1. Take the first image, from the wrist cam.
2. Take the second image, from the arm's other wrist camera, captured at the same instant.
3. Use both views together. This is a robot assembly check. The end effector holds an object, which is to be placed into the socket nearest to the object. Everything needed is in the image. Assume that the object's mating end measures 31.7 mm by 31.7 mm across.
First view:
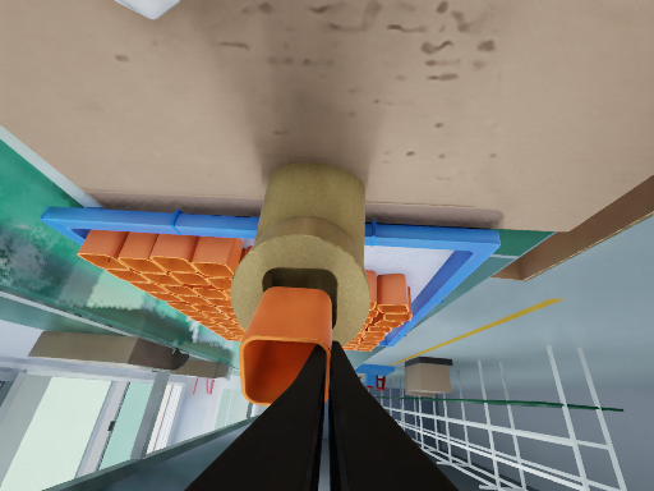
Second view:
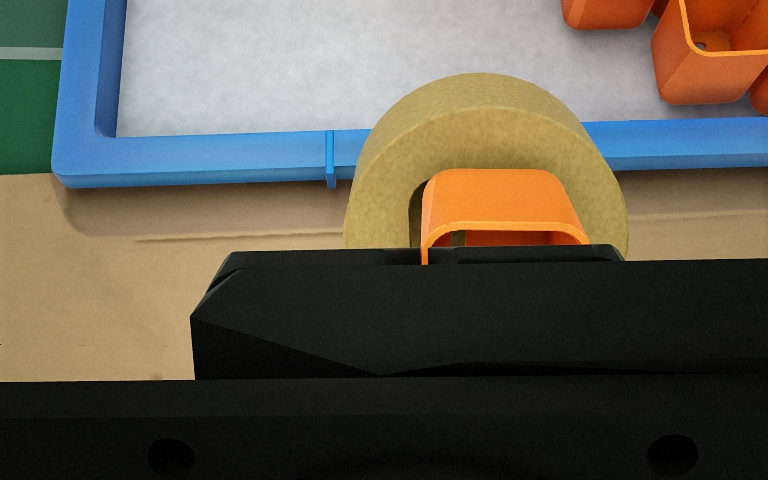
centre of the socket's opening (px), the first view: (300, 301)
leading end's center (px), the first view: (296, 316)
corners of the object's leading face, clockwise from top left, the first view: (262, 284), (332, 288), (327, 345), (263, 341)
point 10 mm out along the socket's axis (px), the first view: (297, 313)
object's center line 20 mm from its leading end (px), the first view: (290, 345)
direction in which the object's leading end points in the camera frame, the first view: [0.02, -0.36, 0.93]
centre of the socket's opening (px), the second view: (484, 246)
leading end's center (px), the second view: (491, 232)
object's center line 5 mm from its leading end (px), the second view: (493, 241)
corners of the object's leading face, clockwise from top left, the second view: (423, 166), (565, 167), (556, 295), (422, 293)
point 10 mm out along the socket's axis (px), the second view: (487, 263)
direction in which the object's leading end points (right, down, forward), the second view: [0.05, -0.38, 0.93]
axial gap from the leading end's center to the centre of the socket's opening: 4.1 mm
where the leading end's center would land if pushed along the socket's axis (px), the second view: (490, 225)
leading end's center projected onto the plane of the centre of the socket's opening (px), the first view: (297, 311)
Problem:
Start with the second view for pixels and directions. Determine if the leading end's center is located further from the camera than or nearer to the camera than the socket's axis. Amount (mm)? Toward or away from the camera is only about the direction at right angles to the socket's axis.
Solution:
4.8 mm nearer
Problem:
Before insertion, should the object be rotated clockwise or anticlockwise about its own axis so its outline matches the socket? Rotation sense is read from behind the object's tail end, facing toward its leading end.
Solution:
anticlockwise
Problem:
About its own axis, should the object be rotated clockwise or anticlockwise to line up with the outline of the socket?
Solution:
anticlockwise
